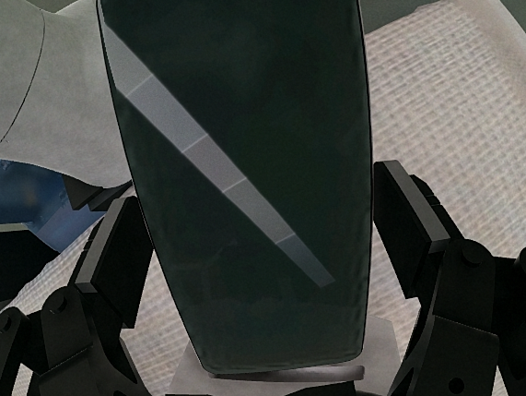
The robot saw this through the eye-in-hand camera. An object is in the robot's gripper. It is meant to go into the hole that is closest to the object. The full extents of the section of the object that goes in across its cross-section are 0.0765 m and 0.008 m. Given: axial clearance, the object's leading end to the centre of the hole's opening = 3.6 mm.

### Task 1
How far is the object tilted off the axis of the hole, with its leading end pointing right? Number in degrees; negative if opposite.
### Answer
-1
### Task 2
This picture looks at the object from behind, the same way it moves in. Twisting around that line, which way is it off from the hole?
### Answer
Counterclockwise.
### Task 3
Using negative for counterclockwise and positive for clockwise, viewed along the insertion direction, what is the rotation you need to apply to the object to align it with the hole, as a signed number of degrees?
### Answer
+9°
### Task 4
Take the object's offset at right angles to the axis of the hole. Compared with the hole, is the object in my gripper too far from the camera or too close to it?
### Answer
It's too far from the camera.
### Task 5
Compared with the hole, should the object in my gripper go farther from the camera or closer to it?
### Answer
It should go closer to the camera.
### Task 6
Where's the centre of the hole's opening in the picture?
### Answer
[284, 374]
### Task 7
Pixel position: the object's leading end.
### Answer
[282, 365]
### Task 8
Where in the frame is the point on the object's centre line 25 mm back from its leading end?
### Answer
[277, 331]
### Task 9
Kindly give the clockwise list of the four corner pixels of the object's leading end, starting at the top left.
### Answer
[213, 364], [352, 350], [355, 361], [212, 376]
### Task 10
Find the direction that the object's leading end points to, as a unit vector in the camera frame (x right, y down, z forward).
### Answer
[0.14, 0.89, 0.44]
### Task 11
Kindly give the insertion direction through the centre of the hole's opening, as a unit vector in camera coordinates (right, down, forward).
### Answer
[0.15, 0.89, 0.44]
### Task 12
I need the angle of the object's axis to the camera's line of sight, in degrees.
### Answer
37
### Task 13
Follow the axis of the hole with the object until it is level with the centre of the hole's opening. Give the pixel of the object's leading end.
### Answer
[283, 370]
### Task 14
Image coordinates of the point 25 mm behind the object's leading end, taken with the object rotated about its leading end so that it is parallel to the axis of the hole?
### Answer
[276, 331]
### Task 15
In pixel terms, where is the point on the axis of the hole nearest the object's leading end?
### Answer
[283, 370]
